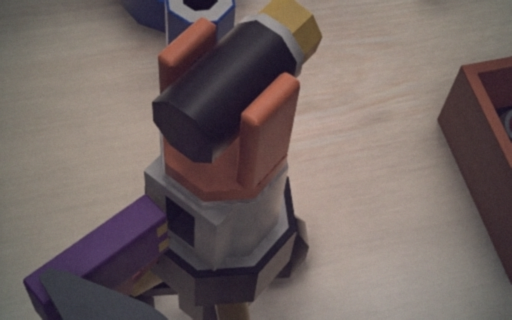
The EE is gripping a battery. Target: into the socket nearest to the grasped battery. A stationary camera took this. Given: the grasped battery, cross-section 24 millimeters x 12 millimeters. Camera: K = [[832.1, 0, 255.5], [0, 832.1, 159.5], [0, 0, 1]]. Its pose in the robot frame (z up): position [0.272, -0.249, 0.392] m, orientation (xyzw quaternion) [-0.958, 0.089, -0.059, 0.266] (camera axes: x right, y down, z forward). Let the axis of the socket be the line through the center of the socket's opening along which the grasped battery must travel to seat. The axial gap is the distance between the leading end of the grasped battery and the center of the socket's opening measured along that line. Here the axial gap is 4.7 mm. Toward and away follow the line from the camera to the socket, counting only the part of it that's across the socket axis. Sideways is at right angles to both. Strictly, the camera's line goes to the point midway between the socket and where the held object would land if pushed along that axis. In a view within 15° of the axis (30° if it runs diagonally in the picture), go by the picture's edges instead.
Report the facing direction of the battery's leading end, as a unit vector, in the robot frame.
[0.86, 0.50, -0.01]
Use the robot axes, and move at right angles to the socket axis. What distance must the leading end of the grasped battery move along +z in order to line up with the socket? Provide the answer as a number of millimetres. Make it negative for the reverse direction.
-1
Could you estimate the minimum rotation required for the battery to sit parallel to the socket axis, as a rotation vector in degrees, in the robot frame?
[0, 0, 10]
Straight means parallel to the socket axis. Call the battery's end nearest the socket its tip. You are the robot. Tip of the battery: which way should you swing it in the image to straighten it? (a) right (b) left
b
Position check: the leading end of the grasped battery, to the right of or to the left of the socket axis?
Left
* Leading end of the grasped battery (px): (158, 221)
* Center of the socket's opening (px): (180, 223)
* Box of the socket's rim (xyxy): [164, 194, 195, 250]
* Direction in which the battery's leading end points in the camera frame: [0.74, -0.54, 0.40]
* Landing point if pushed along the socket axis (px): (167, 211)
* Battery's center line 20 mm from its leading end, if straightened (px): (118, 261)
